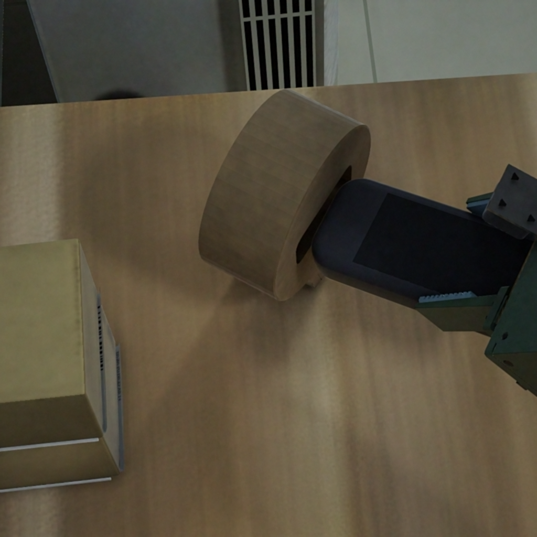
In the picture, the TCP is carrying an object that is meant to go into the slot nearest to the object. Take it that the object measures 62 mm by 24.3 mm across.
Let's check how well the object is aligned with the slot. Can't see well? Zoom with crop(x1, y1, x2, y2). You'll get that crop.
crop(237, 30, 537, 330)
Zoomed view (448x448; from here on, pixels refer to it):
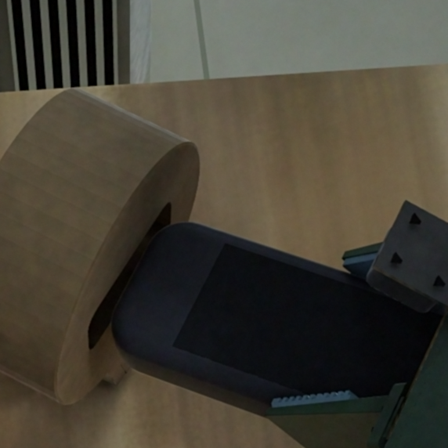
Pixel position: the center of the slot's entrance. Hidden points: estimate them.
[130, 275]
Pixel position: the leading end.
[133, 285]
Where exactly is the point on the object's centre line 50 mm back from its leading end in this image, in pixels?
[249, 325]
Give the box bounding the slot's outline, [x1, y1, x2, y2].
[87, 195, 171, 355]
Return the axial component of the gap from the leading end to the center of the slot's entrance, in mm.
3.3 mm
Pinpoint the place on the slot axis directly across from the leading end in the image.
[137, 279]
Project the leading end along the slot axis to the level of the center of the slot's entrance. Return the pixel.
[126, 281]
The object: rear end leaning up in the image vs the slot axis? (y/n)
Yes
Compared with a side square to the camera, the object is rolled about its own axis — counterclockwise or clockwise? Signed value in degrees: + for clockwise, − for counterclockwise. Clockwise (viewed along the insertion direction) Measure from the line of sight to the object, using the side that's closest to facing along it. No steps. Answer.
+24.3
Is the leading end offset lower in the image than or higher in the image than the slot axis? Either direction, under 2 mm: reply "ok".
Lower
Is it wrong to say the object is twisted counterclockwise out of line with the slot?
No
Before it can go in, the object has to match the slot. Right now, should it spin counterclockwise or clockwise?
clockwise
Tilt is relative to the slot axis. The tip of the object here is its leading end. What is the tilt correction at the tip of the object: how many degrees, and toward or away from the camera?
5.8° toward the camera
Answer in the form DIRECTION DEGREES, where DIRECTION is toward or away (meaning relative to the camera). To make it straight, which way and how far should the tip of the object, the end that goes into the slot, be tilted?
toward 5.8
